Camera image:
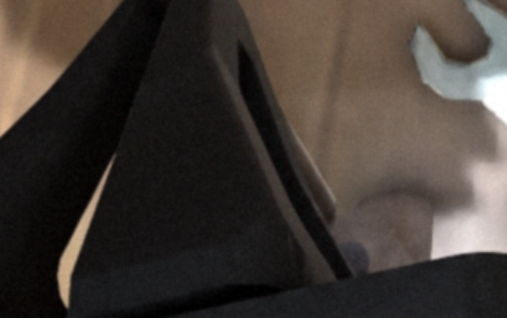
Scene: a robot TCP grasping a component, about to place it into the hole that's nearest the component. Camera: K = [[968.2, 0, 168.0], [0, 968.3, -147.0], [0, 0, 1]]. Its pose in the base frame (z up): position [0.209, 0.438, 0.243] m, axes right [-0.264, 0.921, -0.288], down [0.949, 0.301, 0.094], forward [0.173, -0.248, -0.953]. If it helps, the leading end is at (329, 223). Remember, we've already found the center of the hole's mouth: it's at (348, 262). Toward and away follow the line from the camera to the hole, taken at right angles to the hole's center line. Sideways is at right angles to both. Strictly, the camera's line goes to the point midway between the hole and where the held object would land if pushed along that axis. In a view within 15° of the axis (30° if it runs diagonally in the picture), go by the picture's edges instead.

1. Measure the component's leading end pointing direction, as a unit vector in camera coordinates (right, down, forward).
[0.45, 0.74, 0.50]

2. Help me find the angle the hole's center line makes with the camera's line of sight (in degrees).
34.0°

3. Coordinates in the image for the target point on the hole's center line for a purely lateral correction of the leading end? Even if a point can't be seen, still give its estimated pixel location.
(316, 220)

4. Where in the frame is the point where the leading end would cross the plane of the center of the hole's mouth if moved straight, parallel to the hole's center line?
(360, 265)

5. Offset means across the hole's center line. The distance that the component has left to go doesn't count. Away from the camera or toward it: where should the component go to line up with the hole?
Away from it

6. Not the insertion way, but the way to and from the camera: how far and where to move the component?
2.3 mm farther from the camera

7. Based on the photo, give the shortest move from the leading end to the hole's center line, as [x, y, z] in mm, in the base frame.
[0.9, -2.4, -1.1]

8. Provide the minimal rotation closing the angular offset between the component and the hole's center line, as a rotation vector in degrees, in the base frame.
[-1, 2, 1]

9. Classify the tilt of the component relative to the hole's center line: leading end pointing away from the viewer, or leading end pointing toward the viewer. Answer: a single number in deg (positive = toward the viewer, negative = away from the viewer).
1.3

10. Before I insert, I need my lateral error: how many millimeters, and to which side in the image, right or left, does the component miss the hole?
1.6 mm, right

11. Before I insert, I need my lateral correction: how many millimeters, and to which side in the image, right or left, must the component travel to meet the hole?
1.6 mm, left

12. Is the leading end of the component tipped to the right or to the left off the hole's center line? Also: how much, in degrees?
Left, 1.5°
